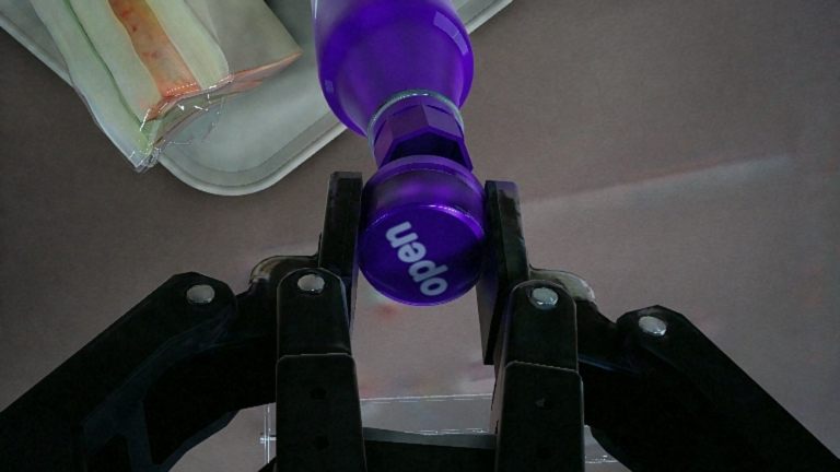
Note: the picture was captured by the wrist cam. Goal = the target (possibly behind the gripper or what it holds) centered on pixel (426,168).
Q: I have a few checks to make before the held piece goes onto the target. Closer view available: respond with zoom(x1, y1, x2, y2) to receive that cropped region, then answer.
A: zoom(330, 90, 580, 340)
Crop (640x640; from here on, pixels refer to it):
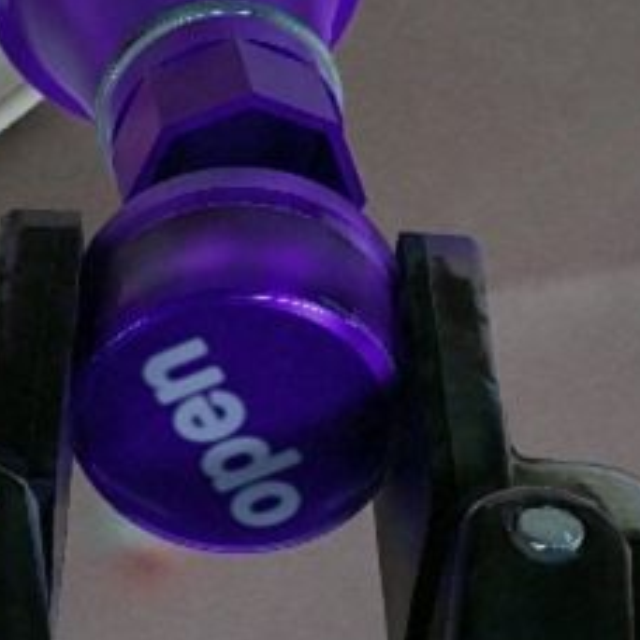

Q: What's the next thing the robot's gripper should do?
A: Tilt the held piece's back end 8 degrees right, pivoting on its leading end. Move the held piece 3 mm right and 4 mm away from the camera. Then push it straight on.
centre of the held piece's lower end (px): (239, 312)
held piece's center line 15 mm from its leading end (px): (237, 413)
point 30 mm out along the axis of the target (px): (297, 376)
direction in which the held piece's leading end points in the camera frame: [0.01, -0.58, 0.82]
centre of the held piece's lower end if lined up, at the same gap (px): (286, 339)
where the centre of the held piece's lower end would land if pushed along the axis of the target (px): (203, 177)
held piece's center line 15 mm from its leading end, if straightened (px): (265, 411)
